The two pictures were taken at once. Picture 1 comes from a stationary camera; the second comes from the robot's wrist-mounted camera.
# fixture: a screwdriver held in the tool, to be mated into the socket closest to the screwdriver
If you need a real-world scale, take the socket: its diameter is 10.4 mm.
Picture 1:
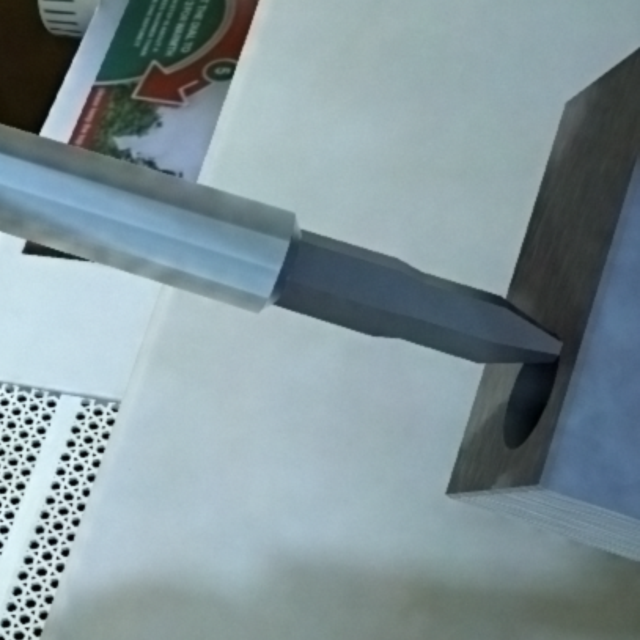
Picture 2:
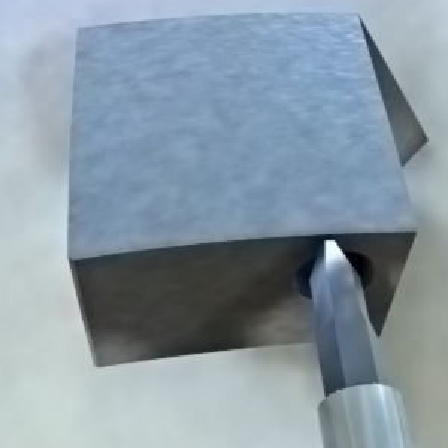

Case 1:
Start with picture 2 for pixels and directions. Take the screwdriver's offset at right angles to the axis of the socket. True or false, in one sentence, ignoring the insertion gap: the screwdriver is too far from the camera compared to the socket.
False, it is not too far from the camera.
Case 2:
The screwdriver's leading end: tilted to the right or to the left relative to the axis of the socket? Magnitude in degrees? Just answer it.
0 degrees
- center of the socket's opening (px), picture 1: (530, 390)
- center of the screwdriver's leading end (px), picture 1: (556, 350)
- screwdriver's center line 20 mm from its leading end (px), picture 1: (296, 269)
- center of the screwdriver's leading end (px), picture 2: (328, 245)
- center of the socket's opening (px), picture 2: (334, 276)
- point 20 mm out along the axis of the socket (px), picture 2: (361, 414)
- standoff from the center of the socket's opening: 1.4 mm
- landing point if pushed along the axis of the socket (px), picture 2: (326, 236)
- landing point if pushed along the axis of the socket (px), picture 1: (575, 356)
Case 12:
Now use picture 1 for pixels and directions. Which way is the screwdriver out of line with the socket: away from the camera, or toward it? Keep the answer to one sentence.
It is out of line toward the camera.
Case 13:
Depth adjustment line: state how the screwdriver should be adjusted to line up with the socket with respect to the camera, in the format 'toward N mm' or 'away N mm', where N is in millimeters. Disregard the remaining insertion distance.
away 7.6 mm
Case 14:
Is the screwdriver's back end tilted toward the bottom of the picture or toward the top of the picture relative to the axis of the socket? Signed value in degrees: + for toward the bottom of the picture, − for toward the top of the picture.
0
